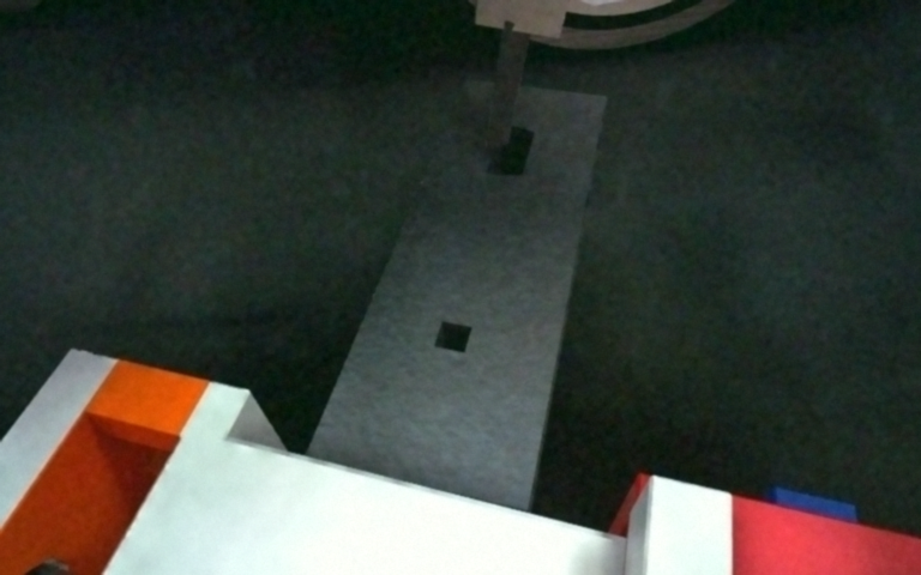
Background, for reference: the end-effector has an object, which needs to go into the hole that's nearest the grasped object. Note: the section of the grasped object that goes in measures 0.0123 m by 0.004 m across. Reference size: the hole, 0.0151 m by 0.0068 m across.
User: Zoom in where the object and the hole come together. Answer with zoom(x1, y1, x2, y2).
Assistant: zoom(400, 0, 700, 300)
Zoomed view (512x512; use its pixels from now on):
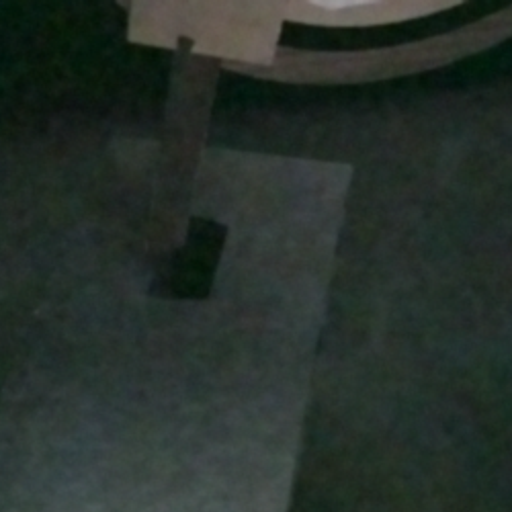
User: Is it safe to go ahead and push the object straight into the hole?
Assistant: No. Tilt the object's rear end 5° left and 16° away from the camera, pivoting on its leading end. Roll it 5° clockwise, as seen from its rear end. Move the object 3 mm right. Then push it straight in.
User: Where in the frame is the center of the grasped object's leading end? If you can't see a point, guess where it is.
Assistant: [168, 225]
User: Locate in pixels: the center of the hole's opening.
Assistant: [189, 257]
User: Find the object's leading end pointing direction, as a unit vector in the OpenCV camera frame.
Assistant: [-0.05, 0.36, 0.93]
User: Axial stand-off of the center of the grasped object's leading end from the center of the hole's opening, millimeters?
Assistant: 4 mm
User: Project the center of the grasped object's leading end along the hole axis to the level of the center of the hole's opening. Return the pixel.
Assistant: [167, 254]
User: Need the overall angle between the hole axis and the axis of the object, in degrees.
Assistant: 17°
